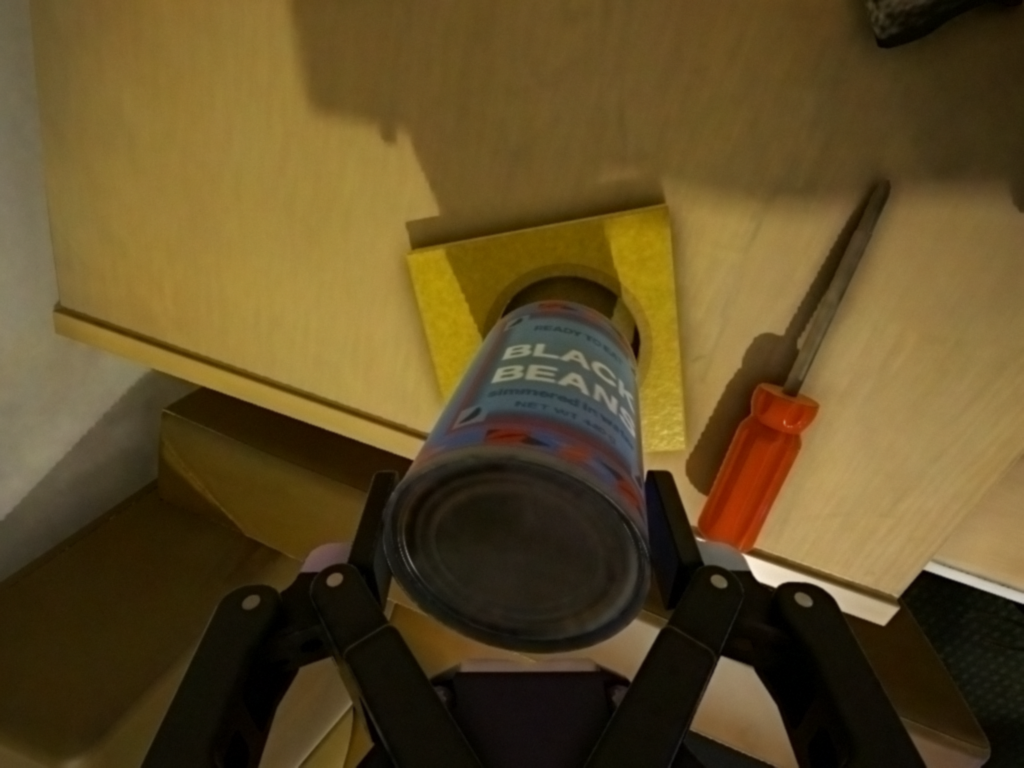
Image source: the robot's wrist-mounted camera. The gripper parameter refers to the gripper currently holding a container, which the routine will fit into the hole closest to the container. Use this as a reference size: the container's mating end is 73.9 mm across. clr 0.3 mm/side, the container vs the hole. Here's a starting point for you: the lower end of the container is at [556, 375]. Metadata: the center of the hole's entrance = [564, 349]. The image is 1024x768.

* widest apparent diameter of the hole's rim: 147 px
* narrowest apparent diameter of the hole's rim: 139 px
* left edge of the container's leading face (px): [480, 353]
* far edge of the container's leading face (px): [535, 437]
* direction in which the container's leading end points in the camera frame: [0.19, -0.47, 0.86]
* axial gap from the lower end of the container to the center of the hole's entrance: 26.1 mm
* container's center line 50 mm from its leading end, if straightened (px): [540, 424]
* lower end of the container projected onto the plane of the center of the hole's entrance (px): [562, 356]

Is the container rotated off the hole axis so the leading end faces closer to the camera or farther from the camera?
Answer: closer

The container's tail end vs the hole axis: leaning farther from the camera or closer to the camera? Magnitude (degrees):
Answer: farther, 5°

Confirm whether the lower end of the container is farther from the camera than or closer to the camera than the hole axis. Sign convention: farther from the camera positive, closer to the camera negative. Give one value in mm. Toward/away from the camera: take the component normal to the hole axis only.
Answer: 4.3

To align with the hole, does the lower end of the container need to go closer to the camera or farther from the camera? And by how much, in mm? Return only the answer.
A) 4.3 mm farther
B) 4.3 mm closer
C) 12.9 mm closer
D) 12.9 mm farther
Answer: B

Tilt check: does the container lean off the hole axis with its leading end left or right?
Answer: left

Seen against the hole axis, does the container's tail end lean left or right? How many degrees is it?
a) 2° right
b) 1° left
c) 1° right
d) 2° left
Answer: a
